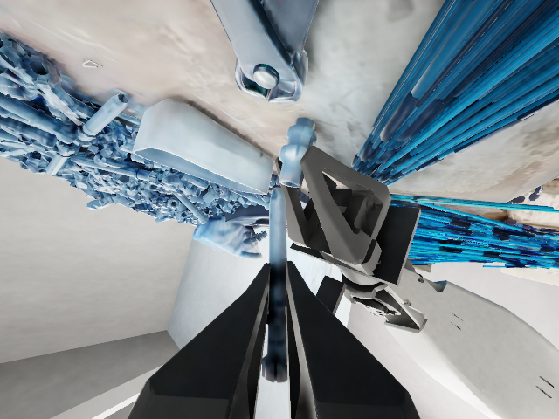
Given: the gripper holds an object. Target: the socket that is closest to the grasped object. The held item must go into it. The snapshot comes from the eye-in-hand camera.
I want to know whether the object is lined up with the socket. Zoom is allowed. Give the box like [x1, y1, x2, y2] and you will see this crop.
[230, 170, 330, 270]
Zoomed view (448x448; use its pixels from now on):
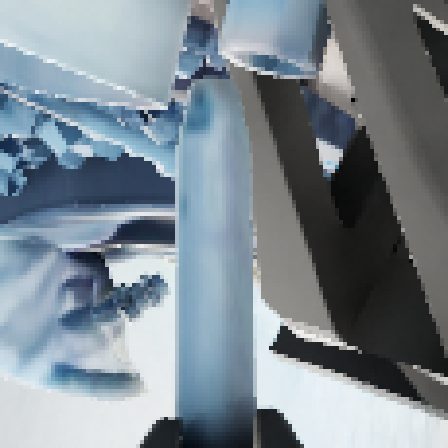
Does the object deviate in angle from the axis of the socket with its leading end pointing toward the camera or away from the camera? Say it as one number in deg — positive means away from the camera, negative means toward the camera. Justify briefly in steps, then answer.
If it were straight, the object would be seen about 80° from end-on
It's seen about 68° from end-on
Its back end leans 80 - 68 = 12° toward the camera, so its leading end points away from the camera
So: 12
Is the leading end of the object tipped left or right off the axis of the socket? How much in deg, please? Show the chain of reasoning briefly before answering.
Leading end at (213, 85)
30 mm back along its center line: (215, 295)
If it were straight, that would be at (163, 292)
The difference has a component of 50.9 px right
At about 7.27 px/mm, that's 50.9 / 7.27 = 7.0 mm
Its back end leans asin(7.0 / 30) = 13° that way, so its leading end points left
So: left, 13°
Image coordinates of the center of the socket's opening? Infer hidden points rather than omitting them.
(268, 63)
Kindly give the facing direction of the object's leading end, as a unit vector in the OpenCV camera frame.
[-0.01, -0.96, 0.27]
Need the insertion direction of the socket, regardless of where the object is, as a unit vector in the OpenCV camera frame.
[0.23, -0.97, 0.08]
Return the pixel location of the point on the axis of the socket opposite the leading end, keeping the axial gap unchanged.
(260, 96)
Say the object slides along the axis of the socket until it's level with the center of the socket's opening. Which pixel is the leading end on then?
(221, 52)
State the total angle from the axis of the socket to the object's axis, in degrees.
18°
